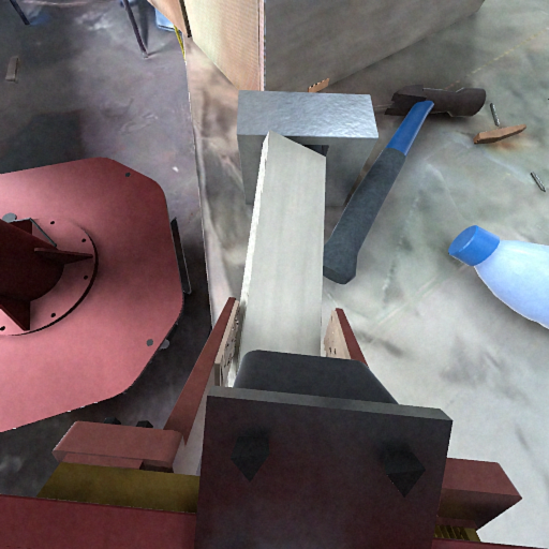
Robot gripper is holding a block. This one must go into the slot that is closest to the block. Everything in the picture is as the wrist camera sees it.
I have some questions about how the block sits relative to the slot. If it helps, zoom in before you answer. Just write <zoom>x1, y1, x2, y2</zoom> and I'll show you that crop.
<zoom>190, 110, 480, 400</zoom>
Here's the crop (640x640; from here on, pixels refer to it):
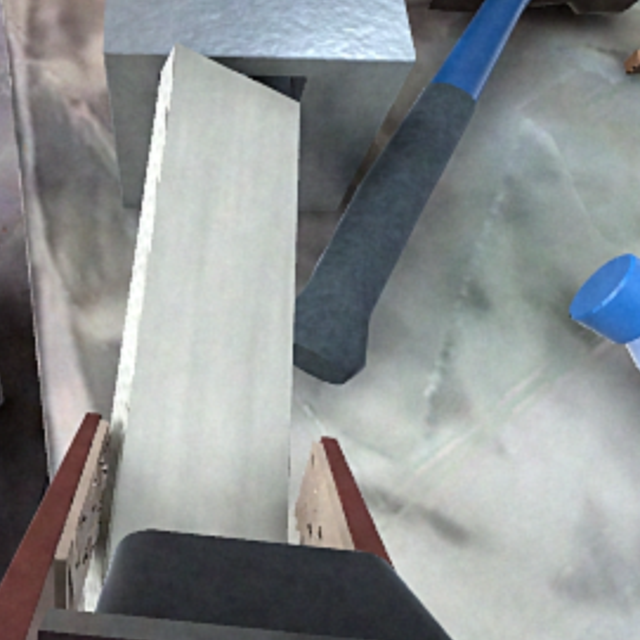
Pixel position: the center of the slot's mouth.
(229,94)
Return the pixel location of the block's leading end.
(232,87)
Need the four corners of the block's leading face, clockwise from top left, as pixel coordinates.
(176,40), (301,102), (280,126), (161,71)
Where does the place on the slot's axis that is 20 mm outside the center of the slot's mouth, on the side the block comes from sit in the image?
(232,143)
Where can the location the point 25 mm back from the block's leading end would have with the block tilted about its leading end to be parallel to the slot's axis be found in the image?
(235,150)
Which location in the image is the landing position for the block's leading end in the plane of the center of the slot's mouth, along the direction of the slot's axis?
(232,80)
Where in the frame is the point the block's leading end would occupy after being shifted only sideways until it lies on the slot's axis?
(230,100)
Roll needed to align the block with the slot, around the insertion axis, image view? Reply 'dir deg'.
ccw 22
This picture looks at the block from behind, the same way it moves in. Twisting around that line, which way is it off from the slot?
Clockwise.
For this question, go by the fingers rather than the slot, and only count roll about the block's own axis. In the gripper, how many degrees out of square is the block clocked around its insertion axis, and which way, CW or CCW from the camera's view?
23° CW
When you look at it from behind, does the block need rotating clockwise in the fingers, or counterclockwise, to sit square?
counterclockwise
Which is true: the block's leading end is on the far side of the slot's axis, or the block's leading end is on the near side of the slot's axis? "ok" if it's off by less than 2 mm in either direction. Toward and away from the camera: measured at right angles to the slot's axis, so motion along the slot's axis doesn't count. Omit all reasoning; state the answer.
near side
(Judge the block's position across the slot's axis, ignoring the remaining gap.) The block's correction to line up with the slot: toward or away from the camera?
Away
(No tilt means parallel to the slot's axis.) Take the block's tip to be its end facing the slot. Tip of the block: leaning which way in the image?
Right
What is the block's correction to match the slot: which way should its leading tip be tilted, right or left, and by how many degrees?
Left, 6 degrees
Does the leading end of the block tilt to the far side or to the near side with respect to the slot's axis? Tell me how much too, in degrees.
1° to the far side
